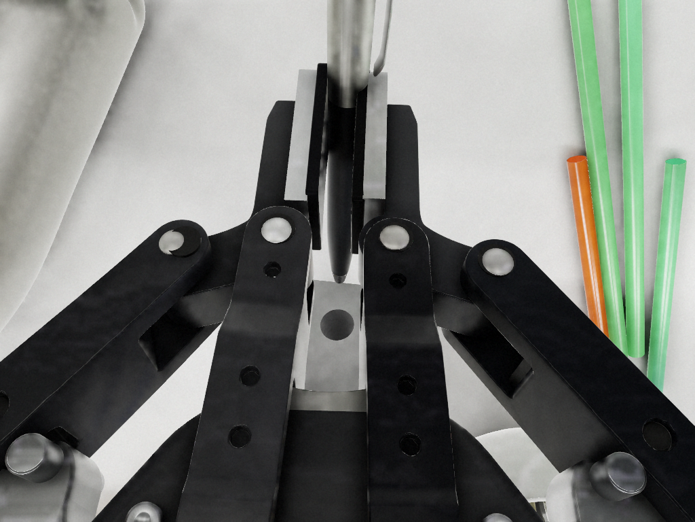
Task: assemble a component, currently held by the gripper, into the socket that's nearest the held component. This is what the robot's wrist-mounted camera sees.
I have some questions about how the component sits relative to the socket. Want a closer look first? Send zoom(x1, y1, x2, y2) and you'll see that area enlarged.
zoom(270, 190, 410, 330)
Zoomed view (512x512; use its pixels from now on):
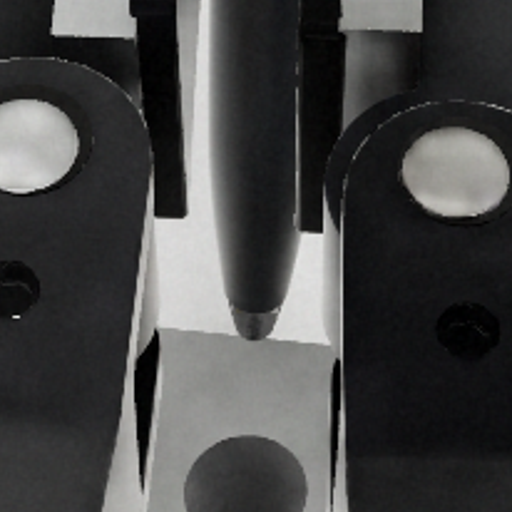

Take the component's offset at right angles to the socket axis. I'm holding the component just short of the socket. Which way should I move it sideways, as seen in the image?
Left.

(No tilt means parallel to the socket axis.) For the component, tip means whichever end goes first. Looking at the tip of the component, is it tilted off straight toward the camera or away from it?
Toward

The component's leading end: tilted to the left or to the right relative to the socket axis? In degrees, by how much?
6.8 deg left

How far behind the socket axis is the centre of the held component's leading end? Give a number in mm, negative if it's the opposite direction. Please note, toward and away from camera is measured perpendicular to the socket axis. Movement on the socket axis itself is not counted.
+5.7

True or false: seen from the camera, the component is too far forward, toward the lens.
False

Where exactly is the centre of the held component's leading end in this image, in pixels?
(254, 328)

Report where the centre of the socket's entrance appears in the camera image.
(245, 491)

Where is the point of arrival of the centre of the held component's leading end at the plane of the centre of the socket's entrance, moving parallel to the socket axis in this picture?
(272, 433)

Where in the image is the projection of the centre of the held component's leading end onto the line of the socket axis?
(224, 390)
